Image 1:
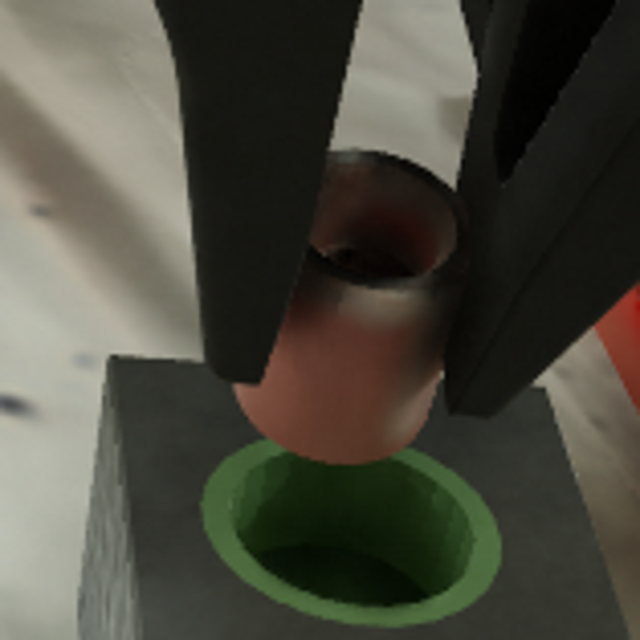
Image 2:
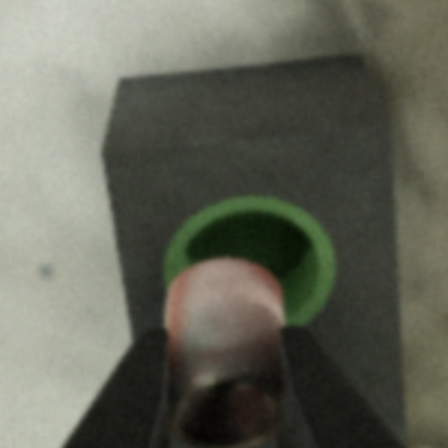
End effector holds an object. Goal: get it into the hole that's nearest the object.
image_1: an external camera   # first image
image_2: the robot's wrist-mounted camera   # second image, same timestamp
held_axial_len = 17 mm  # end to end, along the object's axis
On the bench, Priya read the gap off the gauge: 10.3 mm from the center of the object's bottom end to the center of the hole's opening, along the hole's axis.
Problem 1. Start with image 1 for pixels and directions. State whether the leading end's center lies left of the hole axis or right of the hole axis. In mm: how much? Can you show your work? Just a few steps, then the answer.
Leading end at x=331, y=387, hole at x=353, y=523
Gap along the axis ≈ 10.3 mm
Pushed straight in, it lands at x=306, y=499
Its miss has a component of 51.1 px left
Scale that way ≈ 13.54 px/mm
Offset = 51.1 / 13.54 = 3.8 mm
Answer: left, 3.8 mm

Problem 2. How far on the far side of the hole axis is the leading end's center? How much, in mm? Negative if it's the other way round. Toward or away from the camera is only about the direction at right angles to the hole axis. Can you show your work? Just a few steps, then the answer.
Image 1: leading end at x=331, y=387, hole at x=353, y=523
Image 2: leading end at x=224, y=300, hole at x=249, y=271
Let g be the gap along the axis, d the offset away from image 1's camera, and s the offset to the right in image 1
s ≈ -3.8 mm
In image 1 it looks 8.9 mm out along the axis: 0.77 g + 0.64 d + 0.01 s = 8.9
In image 2 it looks 3.2 mm out along the axis: 0.51 g - 0.83 d + 0.22 s = 3.2
Solving: g = 10.4 mm, d = 1.5 mm
Answer: 1.5

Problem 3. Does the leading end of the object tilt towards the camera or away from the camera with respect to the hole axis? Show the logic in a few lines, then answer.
Leading end at x=331, y=387
10 mm back along its center line: x=359, y=290
If it were straight, that would be at x=357, y=268
The difference has a component of 17.5 px towards the camera
At about 8.27 px/mm, that's 17.5 / 8.27 = 2.1 mm
Its tail end leans asin(2.1 / 10) = 12° that way, so its leading end points away from the camera
Answer: away

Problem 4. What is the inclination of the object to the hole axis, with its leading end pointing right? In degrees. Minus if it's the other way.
-3

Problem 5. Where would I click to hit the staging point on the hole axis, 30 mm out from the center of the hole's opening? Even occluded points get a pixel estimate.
x=441, y=167

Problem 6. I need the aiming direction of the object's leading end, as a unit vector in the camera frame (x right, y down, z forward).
[-0.24, 0.51, 0.83]

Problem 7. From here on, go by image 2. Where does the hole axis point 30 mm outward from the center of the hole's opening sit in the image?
x=261, y=424

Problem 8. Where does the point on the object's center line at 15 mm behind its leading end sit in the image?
x=228, y=401

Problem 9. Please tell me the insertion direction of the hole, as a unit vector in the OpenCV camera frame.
[0.00, -0.35, 0.94]

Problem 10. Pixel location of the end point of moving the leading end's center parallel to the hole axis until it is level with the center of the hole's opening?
x=223, y=256

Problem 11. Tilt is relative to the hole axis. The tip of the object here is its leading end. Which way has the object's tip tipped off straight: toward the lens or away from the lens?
Toward the lens, by 13°.

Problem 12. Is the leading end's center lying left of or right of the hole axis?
left

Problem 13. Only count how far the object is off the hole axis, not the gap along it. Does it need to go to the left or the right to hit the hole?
right
